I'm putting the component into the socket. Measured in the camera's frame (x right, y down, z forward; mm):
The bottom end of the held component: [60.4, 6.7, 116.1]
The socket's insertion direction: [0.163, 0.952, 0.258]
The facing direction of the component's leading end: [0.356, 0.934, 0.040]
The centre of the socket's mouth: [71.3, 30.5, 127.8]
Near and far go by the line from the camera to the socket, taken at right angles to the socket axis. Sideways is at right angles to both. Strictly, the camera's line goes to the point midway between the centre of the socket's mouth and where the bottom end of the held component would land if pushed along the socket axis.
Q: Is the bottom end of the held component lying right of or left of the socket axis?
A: Left
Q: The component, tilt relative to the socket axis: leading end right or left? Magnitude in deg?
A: 16° right
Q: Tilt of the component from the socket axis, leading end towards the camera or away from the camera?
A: Towards
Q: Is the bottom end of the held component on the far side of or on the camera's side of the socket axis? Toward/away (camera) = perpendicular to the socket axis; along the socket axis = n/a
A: Camera's side
